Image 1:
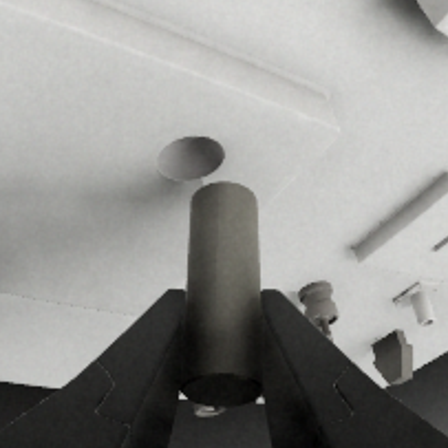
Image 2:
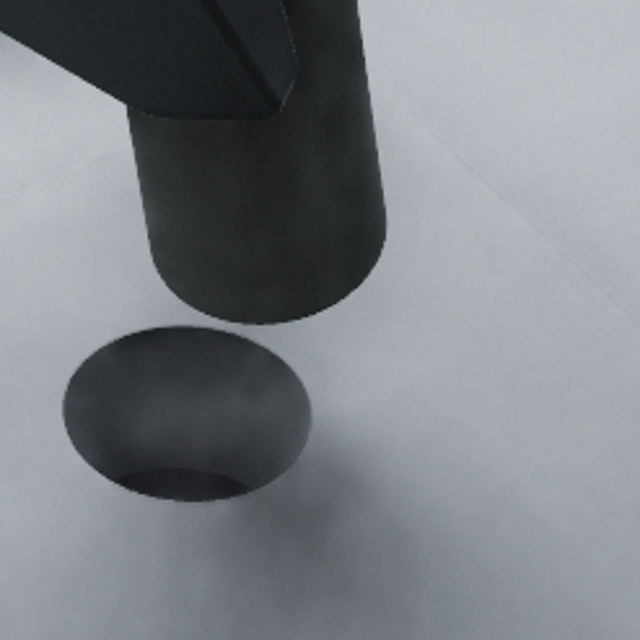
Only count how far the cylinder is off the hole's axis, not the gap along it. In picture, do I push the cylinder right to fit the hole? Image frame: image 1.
No

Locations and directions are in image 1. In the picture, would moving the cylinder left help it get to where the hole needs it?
Yes

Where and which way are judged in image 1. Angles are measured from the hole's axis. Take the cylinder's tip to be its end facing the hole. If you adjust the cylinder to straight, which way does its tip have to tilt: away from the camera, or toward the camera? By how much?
Toward the camera, 6 degrees

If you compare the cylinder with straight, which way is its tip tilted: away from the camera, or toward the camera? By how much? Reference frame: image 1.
Away from the camera, 6 degrees

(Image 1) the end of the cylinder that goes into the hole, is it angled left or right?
right

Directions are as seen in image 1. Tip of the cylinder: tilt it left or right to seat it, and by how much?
Left by 10°

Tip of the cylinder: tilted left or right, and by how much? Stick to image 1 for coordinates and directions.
Right by 10°

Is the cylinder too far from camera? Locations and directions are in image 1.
Yes

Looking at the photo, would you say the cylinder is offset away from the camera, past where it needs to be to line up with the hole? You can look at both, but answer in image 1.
Yes
